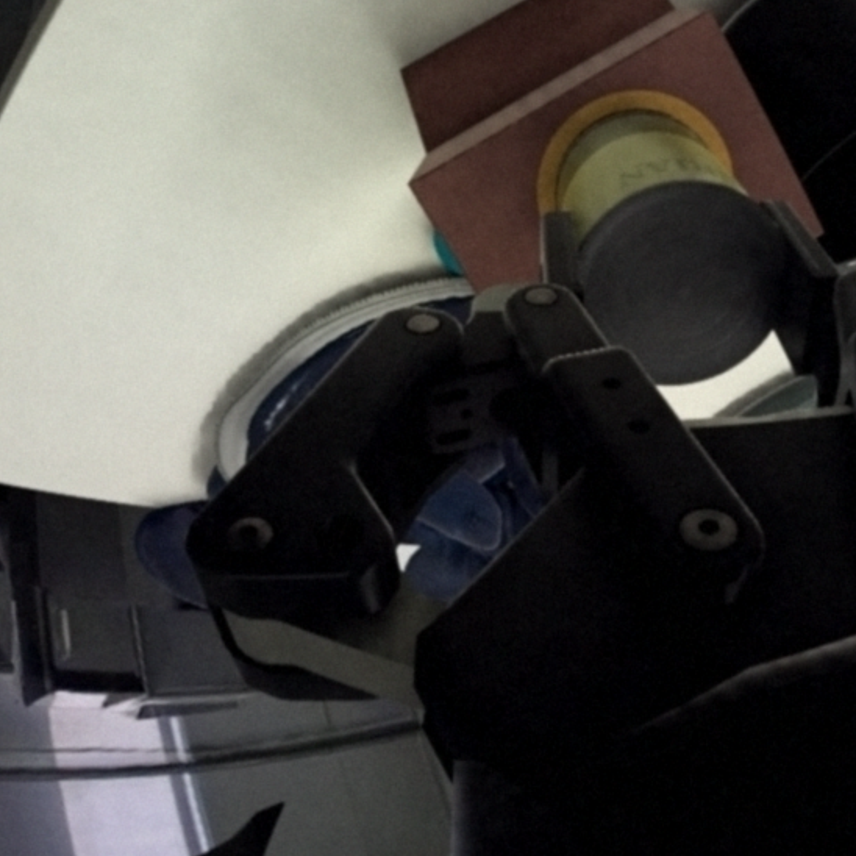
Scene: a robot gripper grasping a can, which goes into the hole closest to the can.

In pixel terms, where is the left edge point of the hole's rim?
[555, 190]

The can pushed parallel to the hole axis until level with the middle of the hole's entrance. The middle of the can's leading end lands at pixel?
[633, 184]

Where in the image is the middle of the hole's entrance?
[637, 189]

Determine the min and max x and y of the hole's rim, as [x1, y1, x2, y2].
[555, 108, 716, 267]

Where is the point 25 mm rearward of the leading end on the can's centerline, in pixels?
[653, 225]

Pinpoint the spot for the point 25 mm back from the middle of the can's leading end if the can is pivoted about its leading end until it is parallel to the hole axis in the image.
[653, 216]

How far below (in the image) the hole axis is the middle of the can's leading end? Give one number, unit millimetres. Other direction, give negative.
-1

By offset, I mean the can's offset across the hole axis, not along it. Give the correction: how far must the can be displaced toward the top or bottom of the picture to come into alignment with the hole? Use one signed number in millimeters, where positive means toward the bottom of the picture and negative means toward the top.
+1 mm

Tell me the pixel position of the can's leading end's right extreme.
[718, 191]

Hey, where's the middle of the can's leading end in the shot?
[637, 192]

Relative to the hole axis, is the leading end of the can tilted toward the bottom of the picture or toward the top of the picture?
Up

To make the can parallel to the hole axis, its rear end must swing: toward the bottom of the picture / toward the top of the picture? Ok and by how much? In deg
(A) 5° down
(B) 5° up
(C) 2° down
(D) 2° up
B
